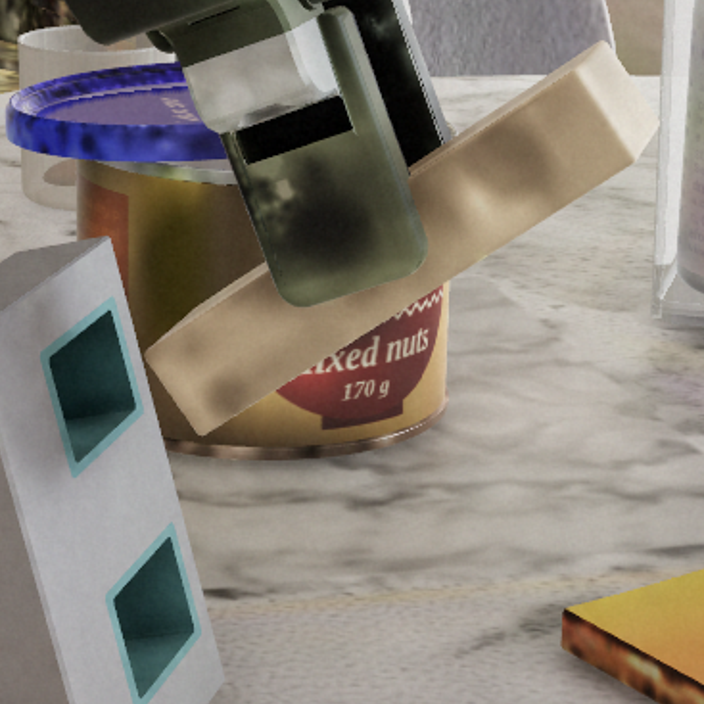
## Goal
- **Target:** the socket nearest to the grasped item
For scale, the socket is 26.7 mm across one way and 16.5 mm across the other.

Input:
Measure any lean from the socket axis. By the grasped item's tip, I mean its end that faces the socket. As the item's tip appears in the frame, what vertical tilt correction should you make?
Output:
Tip tilted up
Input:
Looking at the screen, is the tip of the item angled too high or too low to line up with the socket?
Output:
Too low
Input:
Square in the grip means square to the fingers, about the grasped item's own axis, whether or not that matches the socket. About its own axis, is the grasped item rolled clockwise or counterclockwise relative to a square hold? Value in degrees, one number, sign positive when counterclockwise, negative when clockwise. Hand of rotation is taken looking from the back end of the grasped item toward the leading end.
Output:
+0.3
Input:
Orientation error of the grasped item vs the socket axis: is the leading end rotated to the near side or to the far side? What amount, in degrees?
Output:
Far side, 5.4°
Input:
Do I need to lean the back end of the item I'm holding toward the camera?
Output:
No.
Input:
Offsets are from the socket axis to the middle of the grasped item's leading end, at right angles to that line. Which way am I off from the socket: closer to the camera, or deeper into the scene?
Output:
Closer to the camera.
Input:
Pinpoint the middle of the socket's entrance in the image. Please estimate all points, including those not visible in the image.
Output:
(94, 384)
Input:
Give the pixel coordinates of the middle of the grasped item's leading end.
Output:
(196, 371)
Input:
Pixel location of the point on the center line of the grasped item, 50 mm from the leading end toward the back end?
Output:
(470, 194)
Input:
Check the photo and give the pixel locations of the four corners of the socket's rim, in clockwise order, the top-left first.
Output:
(47, 358), (110, 308), (136, 408), (76, 464)
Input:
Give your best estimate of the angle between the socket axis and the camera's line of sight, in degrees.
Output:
66.3°
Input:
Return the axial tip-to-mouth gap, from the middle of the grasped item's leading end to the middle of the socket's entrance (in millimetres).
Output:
18 mm
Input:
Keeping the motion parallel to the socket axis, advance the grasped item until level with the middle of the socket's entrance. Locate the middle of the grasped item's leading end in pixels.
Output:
(86, 389)
